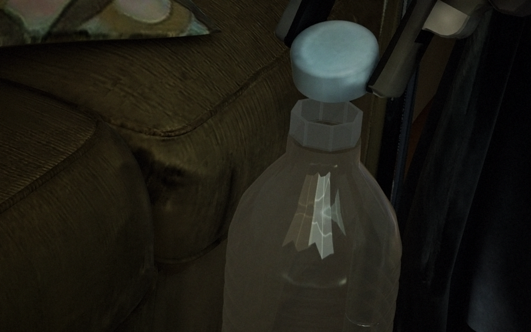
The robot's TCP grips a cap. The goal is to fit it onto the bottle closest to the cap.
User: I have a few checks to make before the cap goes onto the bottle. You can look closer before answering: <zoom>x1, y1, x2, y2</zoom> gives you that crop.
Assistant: <zoom>230, 10, 390, 170</zoom>
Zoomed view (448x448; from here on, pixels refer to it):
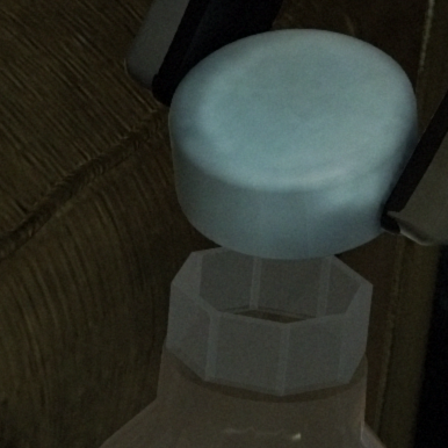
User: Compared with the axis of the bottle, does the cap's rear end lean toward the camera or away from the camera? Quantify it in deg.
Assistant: toward, 17°
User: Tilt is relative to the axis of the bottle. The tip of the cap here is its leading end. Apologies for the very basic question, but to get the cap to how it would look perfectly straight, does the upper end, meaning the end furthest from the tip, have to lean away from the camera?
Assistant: Yes
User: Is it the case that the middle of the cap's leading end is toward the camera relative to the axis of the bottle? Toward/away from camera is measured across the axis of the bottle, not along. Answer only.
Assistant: no
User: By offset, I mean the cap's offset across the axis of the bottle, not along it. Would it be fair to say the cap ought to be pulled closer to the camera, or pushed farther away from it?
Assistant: pulled
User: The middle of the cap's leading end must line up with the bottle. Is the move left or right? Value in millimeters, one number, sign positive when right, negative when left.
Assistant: -1.6
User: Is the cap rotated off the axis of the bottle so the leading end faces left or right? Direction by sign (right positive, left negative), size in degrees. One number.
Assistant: 9
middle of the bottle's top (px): [272, 282]
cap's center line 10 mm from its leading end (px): [292, 118]
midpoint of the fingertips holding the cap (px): [299, 166]
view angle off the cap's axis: 50°
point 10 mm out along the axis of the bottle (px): [281, 207]
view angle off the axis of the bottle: 65°
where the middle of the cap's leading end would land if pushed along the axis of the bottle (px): [290, 244]
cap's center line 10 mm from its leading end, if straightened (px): [305, 106]
